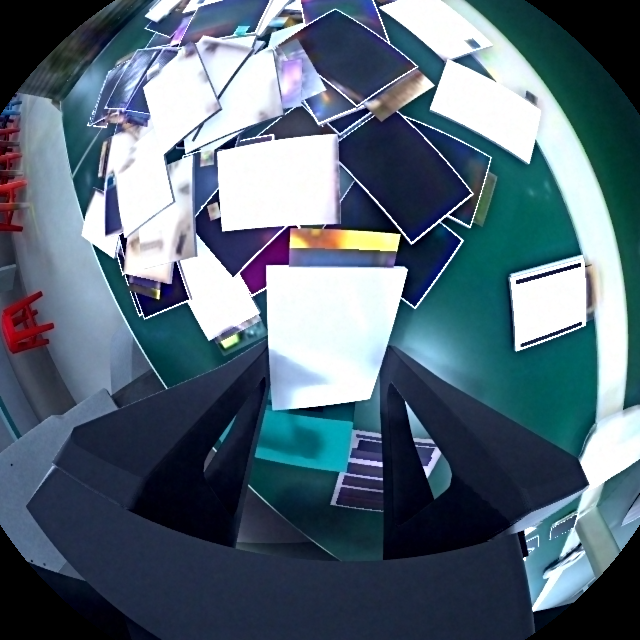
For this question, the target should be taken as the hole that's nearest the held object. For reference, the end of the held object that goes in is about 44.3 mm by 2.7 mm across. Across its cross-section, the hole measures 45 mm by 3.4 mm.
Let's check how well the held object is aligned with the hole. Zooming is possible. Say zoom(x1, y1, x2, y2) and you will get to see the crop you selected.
zoom(140, 130, 500, 490)
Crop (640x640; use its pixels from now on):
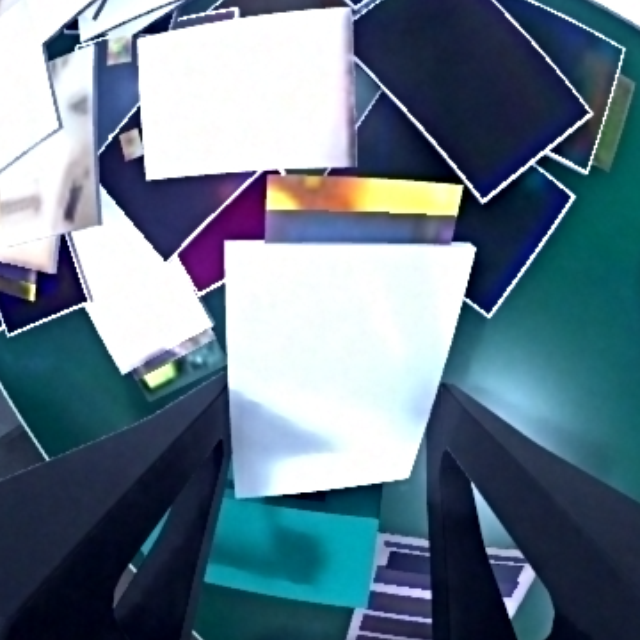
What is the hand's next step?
Swing the held object's back end 6.7 degrees left, pivoting on its leading end. Roll it 22.2 degrees clockwise, as seen from its back end. Move the held object 20.4 mm left and 11.6 mm to the far side. Then push it straight in.
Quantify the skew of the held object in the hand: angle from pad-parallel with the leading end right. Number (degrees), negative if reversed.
0.0
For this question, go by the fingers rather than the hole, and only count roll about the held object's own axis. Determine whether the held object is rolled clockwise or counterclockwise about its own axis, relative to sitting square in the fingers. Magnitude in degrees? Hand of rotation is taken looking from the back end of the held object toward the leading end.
counterclockwise, 15.7 degrees
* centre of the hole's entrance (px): (245, 486)
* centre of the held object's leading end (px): (324, 486)
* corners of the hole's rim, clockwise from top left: (175, 469), (326, 492), (324, 502), (171, 477)
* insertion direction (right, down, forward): [0.03, 0.83, 0.55]
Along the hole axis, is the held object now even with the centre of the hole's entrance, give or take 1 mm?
no
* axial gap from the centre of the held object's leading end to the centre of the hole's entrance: 10.6 mm
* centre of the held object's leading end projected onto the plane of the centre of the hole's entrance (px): (325, 510)
